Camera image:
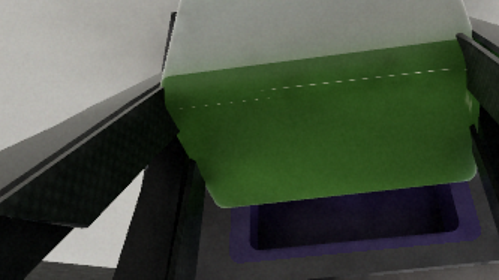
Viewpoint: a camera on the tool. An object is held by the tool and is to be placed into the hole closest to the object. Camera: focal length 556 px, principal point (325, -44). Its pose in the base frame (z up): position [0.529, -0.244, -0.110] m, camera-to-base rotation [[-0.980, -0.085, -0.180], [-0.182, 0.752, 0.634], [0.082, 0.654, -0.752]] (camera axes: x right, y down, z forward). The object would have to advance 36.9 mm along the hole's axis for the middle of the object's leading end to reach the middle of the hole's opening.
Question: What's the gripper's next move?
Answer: Tilt the object's tail end 7 degrees to the right, pivoting on its leading end. Turn it 2 degrees anticlockwise, as seen from its tail end. Move the object 2.0 mm to the right and 7.7 mm further from the camera. Then guide it straight in.
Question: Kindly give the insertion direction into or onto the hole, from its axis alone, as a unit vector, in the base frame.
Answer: [-0.21, 0.98, 0.00]
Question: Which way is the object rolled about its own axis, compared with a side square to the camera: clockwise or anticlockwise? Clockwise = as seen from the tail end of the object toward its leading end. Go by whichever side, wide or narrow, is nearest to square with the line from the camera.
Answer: clockwise
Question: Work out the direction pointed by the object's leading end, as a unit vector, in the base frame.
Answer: [-0.32, 0.95, 0.03]
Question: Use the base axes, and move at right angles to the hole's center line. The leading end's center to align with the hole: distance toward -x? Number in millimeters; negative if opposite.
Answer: 2.7
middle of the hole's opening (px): (349, 187)
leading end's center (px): (341, 139)
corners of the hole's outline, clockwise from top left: (251, 149), (436, 132), (461, 230), (249, 251)
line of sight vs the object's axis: 32 degrees
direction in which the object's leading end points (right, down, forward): [0.15, 0.76, 0.64]
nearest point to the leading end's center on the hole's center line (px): (350, 108)
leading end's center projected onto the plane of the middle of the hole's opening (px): (342, 216)
